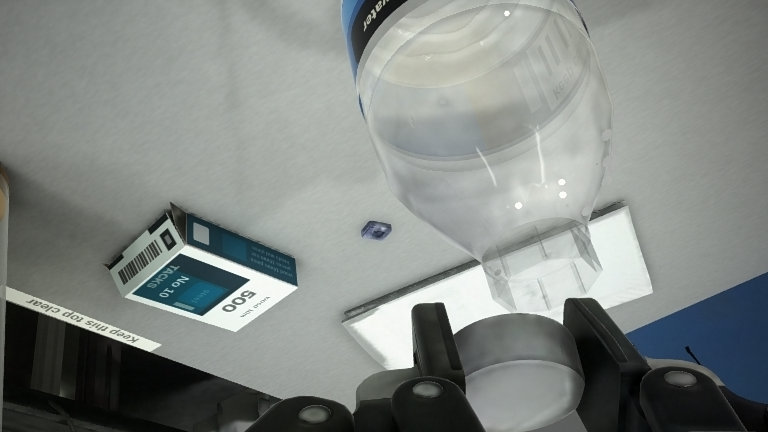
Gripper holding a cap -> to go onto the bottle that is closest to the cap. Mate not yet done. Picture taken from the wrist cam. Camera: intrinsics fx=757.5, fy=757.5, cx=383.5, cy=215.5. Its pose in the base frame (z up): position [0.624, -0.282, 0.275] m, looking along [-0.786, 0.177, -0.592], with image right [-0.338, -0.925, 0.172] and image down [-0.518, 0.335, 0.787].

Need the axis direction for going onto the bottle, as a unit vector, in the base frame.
[0.00, 0.00, -1.00]

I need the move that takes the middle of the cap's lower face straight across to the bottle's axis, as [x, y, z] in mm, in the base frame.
[6.1, -13.2, 0.0]

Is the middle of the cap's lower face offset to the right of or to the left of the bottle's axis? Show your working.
Leading end at (506, 351), bottle at (547, 285)
Gap along the axis ≈ 9.1 mm
Pushed straight on, it lands at (495, 315)
Its miss has a component of 58.9 px left
Scale that way ≈ 4.58 px/mm
Offset = 58.9 / 4.58 = 12.9 mm
=> Left

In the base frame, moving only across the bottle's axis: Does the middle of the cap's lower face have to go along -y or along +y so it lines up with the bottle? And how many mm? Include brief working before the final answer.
Move right ≈ 12.9 mm, along [-0.05, -1.00, 0.00]
Move to the far side ≈ -6.7 mm, along [-1.00, 0.05, 0.00]
y: 12.9 × -1.0 + -6.7 × 0.05 = -13.2 mm
=> 13.2 mm -y

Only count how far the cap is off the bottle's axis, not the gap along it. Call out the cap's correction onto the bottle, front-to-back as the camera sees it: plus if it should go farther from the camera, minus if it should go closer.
-6.7 mm

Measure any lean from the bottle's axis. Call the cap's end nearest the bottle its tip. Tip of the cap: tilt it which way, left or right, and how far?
5° to the left

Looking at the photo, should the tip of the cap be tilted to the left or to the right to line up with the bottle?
To the left.

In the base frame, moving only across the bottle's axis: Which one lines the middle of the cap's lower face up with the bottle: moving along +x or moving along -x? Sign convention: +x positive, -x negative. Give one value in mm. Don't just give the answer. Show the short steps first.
Move right ≈ 12.9 mm, along [-0.05, -1.00, 0.00]
Move to the far side ≈ -6.7 mm, along [-1.00, 0.05, 0.00]
x: 12.9 × -0.05 + -6.7 × -1.0 = 6.1 mm
=> 6.1

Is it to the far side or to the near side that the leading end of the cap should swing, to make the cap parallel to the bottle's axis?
Near side
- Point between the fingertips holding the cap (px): (502, 340)
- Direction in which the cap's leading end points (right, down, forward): [-0.05, -0.71, 0.70]
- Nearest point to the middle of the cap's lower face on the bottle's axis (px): (560, 321)
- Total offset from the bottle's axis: 14.5 mm
